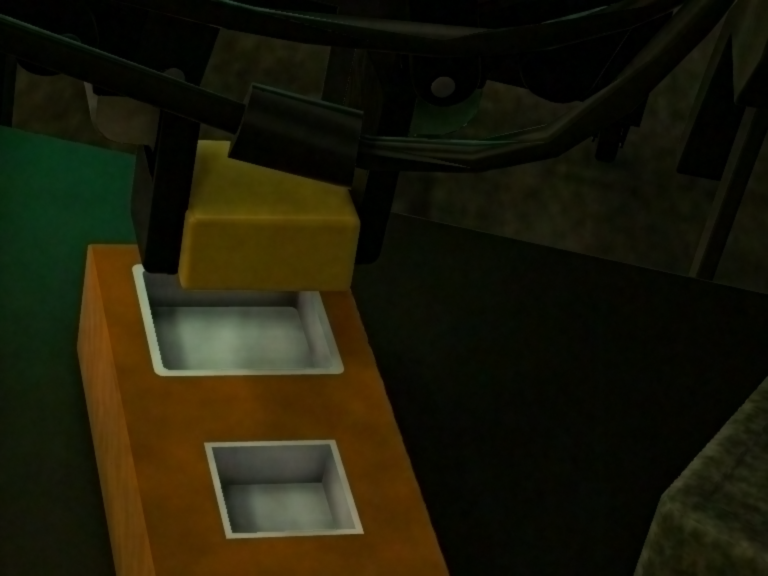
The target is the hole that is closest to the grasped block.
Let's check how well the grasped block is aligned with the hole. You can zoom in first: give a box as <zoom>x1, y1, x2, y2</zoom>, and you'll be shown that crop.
<zoom>20, 90, 410, 480</zoom>
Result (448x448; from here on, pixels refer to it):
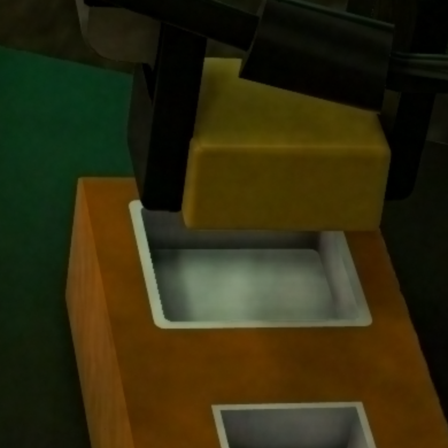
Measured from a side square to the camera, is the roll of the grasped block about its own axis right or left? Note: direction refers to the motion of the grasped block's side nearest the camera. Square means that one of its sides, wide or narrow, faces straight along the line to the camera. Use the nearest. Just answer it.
right
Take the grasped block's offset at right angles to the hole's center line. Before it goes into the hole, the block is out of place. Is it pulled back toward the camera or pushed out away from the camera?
Pulled back
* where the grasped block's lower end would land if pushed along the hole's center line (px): (255, 267)
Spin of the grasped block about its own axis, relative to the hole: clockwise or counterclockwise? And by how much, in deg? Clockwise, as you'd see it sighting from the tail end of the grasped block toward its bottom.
clockwise, 1.8°
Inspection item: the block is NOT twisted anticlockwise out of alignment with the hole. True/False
True
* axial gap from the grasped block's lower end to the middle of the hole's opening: 17.7 mm
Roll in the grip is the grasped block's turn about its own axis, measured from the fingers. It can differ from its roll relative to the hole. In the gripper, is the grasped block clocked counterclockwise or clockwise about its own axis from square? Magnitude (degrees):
clockwise, 0.6°
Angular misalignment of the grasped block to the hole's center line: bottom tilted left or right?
right
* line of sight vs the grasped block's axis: 58.3°
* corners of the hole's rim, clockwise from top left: (139, 206), (325, 206), (361, 319), (165, 321)
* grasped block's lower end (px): (269, 184)
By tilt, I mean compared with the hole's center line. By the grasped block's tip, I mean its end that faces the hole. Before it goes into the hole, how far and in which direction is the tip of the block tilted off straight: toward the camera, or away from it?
3.8° toward the camera
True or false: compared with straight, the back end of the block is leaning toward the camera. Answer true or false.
false
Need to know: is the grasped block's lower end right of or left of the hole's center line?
right
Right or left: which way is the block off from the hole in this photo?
It's off to the right.
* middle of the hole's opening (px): (248, 261)
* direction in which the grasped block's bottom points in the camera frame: [-0.14, 0.83, 0.53]
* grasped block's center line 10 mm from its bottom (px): (276, 132)
